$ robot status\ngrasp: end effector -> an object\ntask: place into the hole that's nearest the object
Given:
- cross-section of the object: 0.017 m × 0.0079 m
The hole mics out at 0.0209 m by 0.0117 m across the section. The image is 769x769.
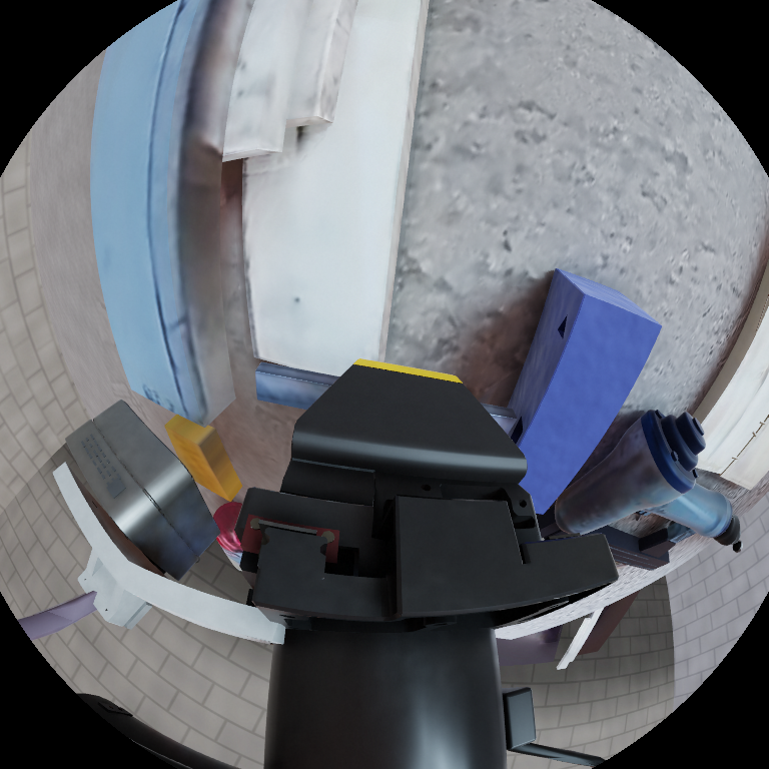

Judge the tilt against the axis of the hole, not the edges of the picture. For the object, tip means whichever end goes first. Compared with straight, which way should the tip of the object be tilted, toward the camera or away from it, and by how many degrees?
Toward the camera, 17°
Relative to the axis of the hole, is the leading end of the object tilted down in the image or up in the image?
Up
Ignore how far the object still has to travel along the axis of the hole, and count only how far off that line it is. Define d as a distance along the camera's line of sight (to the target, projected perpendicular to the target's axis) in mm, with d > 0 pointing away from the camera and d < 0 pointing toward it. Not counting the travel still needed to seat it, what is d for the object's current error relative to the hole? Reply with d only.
3.9
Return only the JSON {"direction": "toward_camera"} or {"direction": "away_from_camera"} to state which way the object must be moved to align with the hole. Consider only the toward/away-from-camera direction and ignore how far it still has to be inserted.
{"direction": "toward_camera"}
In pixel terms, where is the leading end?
x=508, y=425
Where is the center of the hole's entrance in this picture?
x=514, y=438
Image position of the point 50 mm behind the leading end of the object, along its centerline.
x=413, y=409
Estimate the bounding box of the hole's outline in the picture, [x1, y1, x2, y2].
[506, 414, 523, 460]
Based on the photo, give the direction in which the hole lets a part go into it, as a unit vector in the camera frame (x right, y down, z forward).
[0.95, 0.24, -0.18]
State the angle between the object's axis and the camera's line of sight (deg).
59°
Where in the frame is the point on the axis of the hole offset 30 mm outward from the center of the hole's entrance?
x=457, y=423
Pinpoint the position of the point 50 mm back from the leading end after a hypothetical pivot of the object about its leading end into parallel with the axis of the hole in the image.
x=413, y=401
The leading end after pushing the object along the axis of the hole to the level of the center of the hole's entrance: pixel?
x=515, y=427
